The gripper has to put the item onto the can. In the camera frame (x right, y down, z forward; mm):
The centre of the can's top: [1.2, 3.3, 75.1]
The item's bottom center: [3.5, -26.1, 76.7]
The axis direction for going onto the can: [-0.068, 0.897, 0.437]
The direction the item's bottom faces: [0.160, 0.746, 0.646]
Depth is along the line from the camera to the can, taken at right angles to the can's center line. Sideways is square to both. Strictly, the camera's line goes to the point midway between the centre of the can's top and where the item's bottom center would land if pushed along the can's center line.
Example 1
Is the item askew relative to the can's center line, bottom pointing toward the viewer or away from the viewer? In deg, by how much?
away, 16°
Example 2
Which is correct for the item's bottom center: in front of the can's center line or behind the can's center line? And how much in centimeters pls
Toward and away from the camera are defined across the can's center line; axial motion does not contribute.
behind, 1.4 cm
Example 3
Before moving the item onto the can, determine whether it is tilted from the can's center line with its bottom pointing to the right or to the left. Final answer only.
right
